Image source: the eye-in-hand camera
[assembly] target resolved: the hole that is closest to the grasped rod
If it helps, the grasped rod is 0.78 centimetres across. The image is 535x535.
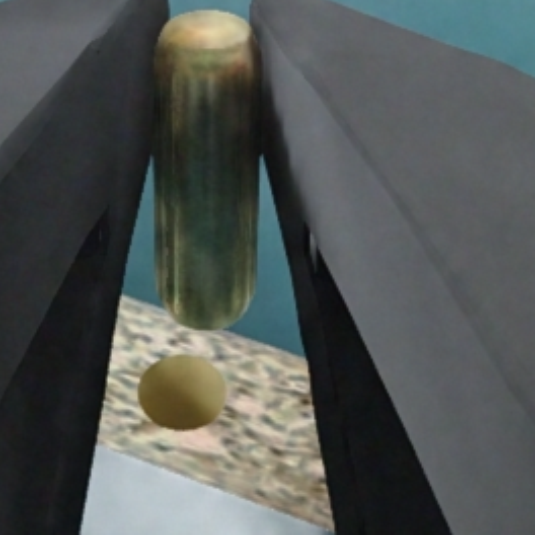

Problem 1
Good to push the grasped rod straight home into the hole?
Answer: No. Swing the grasped rod's back end 15° nearer to the camera, pivoting on its leading end. Shift the grasped rod 1.8 mm to the left and 4.9 mm further from the camera. Then guide it straight in.

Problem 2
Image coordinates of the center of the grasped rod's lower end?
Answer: (205, 308)

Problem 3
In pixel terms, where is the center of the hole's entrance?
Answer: (182, 392)

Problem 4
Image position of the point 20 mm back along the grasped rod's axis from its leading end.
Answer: (206, 86)

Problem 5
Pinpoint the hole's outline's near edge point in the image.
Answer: (181, 432)

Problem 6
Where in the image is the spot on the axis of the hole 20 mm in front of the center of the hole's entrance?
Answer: (183, 255)

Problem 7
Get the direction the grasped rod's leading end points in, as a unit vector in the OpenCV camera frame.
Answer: [-0.01, 0.85, 0.53]

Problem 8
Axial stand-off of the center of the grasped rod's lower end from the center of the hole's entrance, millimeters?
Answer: 19.6 mm

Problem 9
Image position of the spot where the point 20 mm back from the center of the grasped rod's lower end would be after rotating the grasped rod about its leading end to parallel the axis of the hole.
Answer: (211, 135)

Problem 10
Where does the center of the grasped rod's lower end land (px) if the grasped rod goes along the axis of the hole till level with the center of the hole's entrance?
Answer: (201, 440)
